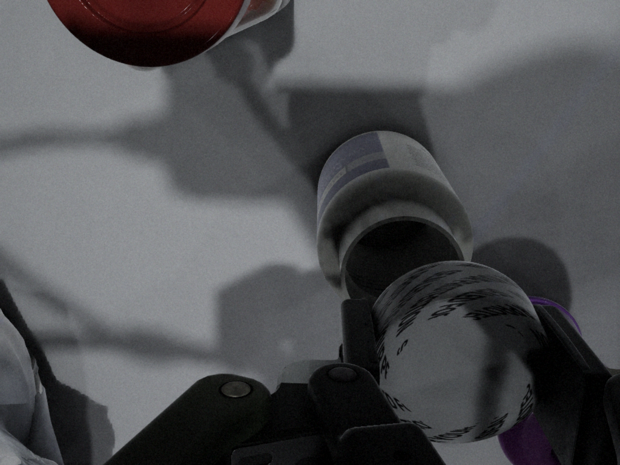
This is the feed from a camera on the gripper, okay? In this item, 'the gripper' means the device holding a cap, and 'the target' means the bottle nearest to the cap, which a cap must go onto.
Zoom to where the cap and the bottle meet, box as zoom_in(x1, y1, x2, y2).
zoom_in(300, 155, 610, 465)
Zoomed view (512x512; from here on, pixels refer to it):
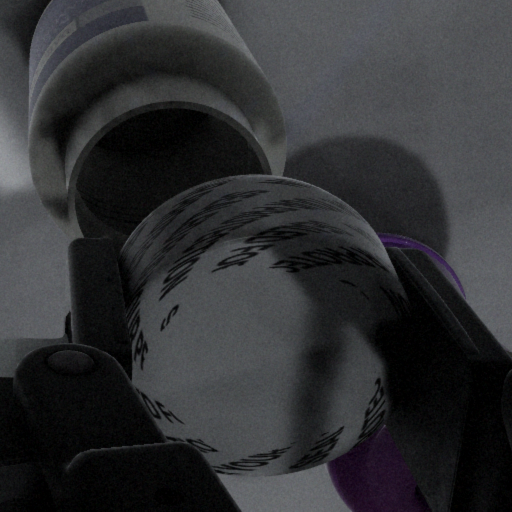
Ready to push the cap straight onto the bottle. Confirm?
Not yet. Tilt the cap's back end 3 degrees right and 6 degrees to the near side, pivoting on its leading end. Shift the cap 6.5 mm left and 5.5 mm to the near side. Then slide it straight on.
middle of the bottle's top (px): (170, 198)
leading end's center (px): (245, 292)
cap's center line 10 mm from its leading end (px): (256, 334)
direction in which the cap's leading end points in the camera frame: [0.03, -0.44, 0.90]
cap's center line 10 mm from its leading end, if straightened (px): (258, 327)
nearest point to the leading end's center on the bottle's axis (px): (190, 272)
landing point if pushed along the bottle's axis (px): (218, 216)
